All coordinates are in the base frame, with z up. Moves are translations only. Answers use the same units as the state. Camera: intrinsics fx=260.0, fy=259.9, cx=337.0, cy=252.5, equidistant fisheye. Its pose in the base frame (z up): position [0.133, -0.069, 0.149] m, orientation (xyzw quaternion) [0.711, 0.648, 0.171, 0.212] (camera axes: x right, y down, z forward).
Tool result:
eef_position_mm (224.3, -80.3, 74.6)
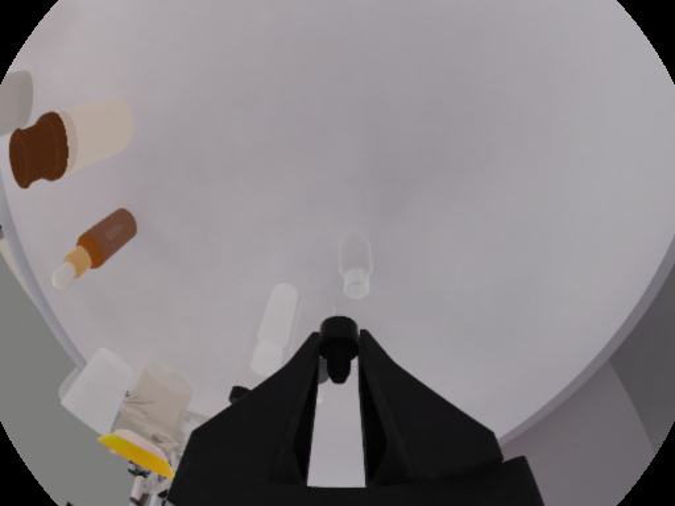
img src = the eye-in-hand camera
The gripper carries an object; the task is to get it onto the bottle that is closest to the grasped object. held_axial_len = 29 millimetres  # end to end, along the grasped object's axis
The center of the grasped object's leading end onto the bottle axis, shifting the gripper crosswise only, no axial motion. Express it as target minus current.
(-6.5, 9.2, 0.0)
